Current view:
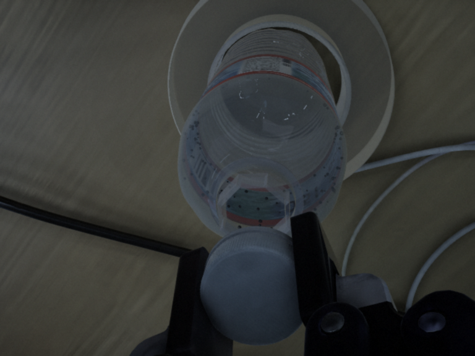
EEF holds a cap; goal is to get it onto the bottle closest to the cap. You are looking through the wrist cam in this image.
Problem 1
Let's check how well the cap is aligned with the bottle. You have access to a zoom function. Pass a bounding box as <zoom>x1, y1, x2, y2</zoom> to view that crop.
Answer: <zoom>150, 90, 400, 340</zoom>
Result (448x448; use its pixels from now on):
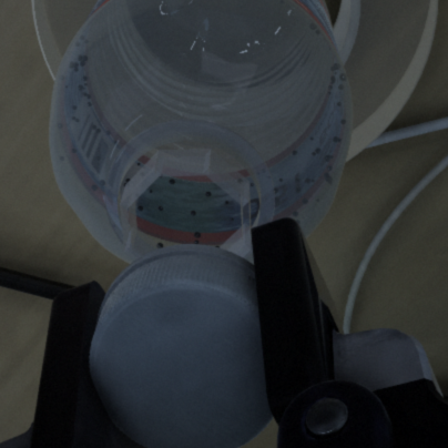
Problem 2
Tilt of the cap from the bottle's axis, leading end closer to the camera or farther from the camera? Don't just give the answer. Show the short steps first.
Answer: If it were straight, the cap would be seen about 33° from end-on
It's seen about 27° from end-on
Its tail end leans 33 - 27 = 6° closer to the camera, so its leading end points farther from the camera
Answer: Farther
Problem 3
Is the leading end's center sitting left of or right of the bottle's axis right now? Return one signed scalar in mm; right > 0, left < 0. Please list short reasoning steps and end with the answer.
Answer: Leading end at [194, 334], bottle at [185, 227]
Gap along the axis ≈ 25.7 mm
Pushed straight on, it lands at [202, 252]
Its miss has a component of 19.7 px right
Scale that way ≈ 5.88 px/mm
Offset = 19.7 / 5.88 = 3.4 mm
Answer: 3.4
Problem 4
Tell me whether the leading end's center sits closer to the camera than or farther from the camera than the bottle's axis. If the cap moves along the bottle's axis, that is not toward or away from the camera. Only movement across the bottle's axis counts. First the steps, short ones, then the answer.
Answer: Leading end at [194, 334], bottle at [185, 227]
Gap along the axis ≈ 25.7 mm
Pushed straight on, it lands at [202, 252]
Its miss has a component of 22.6 px farther from the camera
Scale that way ≈ 5.23 px/mm
Offset = 22.6 / 5.23 = 4.3 mm
Answer: Farther
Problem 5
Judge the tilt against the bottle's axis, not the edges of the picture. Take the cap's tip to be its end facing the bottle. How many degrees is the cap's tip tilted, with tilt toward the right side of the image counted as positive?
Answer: 3°
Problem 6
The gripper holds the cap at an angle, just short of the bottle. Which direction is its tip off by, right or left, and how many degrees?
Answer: Right, 3 degrees
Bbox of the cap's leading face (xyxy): [98, 243, 291, 419]
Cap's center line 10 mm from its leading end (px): [187, 366]
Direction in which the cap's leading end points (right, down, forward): [0.13, -0.28, 0.95]
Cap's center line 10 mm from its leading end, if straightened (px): [190, 373]
